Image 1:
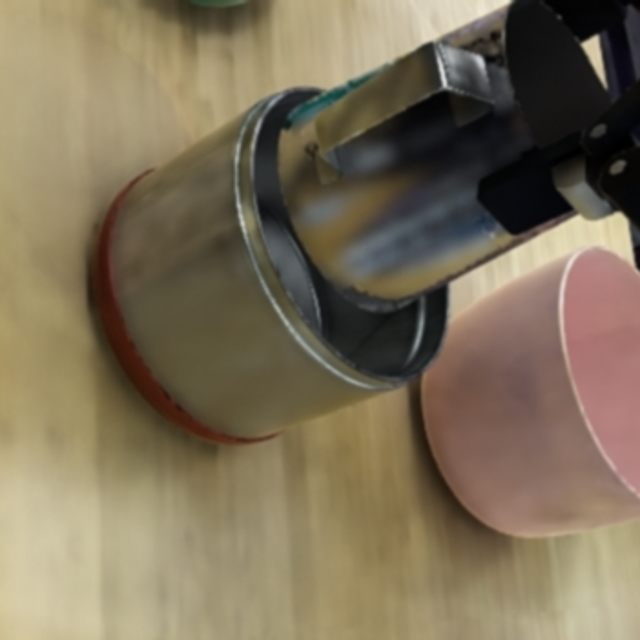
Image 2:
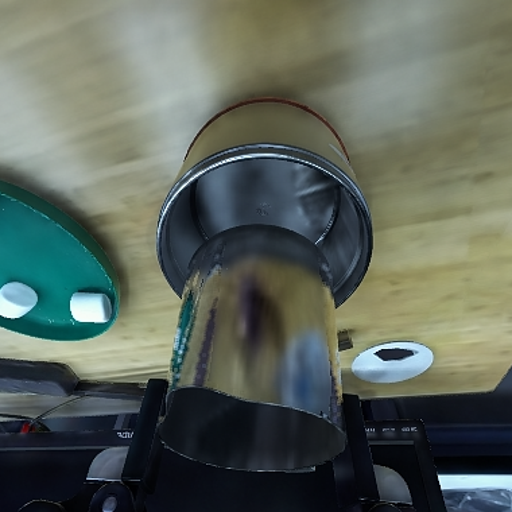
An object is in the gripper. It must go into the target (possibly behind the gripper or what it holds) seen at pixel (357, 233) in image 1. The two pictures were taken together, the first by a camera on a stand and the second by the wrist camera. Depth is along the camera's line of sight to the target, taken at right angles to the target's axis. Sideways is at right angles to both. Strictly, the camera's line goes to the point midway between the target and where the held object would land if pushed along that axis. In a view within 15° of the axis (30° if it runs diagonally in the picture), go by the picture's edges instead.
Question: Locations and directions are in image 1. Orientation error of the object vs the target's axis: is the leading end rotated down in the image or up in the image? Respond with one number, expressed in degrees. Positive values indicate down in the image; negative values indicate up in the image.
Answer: 0
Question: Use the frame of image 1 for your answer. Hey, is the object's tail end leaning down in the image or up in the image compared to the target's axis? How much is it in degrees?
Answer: 0°
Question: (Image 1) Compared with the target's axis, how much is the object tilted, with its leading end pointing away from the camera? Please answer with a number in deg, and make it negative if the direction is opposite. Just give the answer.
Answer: -1
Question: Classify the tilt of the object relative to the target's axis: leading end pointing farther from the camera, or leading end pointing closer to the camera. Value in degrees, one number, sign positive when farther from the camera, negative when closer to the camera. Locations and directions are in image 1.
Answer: -1
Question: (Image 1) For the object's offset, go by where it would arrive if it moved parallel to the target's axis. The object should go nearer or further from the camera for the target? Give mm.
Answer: Further, 6.0 mm.
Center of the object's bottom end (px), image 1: [351, 207]
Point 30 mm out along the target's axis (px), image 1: [424, 199]
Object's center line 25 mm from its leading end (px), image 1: [408, 178]
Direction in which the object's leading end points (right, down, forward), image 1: [-0.71, 0.24, 0.66]
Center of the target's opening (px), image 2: [261, 266]
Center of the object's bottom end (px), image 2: [258, 288]
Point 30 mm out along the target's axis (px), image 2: [259, 306]
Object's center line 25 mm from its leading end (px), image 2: [256, 321]
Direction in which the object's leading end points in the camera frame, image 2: [0.07, -0.75, 0.65]
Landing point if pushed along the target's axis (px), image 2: [258, 281]
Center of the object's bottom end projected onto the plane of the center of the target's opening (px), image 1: [338, 213]
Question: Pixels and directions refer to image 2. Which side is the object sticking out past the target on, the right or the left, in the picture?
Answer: left
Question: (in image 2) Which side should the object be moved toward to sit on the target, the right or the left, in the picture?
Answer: right
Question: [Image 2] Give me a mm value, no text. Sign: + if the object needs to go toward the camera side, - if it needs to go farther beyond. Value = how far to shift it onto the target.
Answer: 10.9
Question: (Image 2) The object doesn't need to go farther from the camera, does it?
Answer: No, it doesn't.
